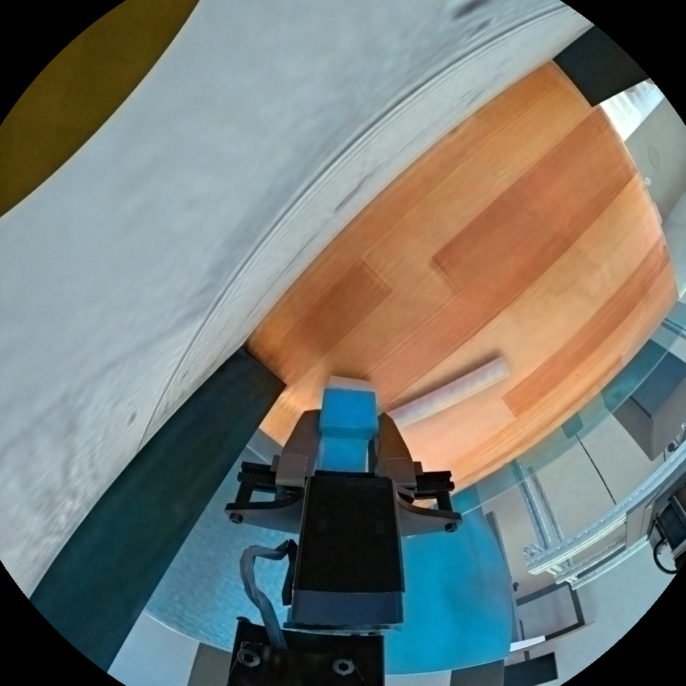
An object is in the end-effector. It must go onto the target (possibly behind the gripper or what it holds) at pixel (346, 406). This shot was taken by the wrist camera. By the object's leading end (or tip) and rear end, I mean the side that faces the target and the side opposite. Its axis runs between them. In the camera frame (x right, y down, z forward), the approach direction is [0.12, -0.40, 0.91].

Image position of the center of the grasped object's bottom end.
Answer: (345, 425)

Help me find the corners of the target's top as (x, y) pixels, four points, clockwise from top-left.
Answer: (326, 385), (369, 391), (364, 425), (324, 419)

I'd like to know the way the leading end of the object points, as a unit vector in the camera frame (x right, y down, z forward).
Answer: [0.03, -0.48, 0.88]

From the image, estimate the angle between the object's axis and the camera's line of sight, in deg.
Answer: 46

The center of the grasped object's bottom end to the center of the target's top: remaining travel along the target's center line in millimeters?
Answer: 23.2 mm

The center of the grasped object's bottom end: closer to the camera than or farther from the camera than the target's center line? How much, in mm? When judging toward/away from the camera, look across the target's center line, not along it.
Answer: 2.1 mm closer

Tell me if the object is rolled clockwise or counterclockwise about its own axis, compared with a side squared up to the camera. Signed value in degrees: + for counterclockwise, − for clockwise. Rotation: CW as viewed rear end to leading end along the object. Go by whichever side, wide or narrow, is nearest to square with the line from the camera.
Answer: -4

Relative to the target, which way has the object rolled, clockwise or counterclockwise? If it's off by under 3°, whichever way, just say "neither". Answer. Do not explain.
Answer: neither

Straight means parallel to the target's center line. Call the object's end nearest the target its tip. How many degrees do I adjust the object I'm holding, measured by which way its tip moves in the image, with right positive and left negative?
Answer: 6°

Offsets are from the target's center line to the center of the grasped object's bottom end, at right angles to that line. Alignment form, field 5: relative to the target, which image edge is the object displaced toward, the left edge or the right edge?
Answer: Right edge

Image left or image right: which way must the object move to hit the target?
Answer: Image left

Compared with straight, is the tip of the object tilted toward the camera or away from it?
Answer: The tip is tilted 5° toward the camera.

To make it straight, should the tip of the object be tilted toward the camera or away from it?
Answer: The tip should be tilted 5° away from the camera.
